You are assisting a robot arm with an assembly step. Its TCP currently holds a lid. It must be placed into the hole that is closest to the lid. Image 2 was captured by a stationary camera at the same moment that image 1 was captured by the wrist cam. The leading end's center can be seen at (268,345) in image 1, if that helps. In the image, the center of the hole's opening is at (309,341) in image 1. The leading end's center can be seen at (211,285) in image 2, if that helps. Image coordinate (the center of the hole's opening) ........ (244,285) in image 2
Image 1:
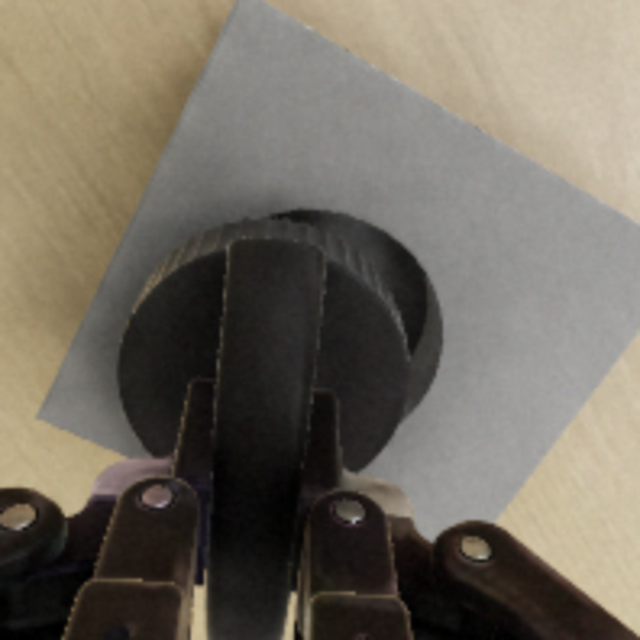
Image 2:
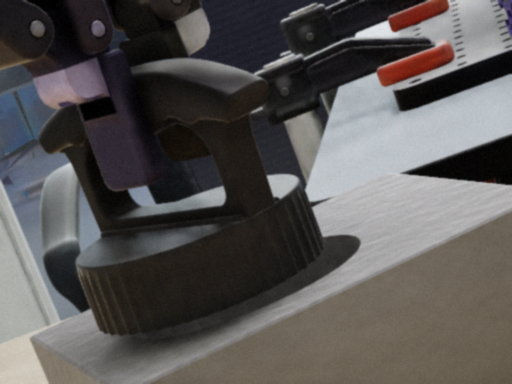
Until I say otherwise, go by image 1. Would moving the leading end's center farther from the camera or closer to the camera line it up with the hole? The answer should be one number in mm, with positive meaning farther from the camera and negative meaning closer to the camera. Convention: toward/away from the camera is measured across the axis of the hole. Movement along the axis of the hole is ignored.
0.8
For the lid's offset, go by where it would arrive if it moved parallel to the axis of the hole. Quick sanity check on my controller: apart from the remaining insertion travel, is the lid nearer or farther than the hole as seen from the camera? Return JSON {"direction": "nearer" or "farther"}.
{"direction": "nearer"}
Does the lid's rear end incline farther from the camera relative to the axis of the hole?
yes
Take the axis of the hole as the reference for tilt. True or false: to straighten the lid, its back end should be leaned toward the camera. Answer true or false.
true
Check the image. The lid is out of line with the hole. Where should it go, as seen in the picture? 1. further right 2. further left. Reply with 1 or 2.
1
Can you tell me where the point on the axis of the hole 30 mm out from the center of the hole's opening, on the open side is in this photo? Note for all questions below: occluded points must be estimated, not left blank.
(311,395)
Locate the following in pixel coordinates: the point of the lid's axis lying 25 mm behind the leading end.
(264,394)
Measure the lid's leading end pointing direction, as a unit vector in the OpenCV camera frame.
[-0.05, -0.39, 0.92]
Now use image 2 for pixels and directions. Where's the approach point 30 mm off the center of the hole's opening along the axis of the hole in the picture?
(206,190)
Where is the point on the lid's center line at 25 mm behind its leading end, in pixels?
(181,204)
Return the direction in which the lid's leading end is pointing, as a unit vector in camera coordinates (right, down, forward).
[0.34, 0.92, 0.18]
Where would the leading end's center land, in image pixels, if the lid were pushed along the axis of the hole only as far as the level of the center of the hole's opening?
(218,301)
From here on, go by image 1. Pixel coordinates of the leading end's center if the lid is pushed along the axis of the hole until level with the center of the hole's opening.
(269,337)
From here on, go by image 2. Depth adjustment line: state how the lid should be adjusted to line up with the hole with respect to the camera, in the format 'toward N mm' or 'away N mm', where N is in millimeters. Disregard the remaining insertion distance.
away 6.3 mm
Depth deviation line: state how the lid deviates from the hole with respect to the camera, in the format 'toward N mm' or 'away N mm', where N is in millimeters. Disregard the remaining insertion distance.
toward 6.3 mm
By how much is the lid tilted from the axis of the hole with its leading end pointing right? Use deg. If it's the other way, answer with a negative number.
-1.5
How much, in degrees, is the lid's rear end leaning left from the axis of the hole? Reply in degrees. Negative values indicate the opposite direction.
-1.5
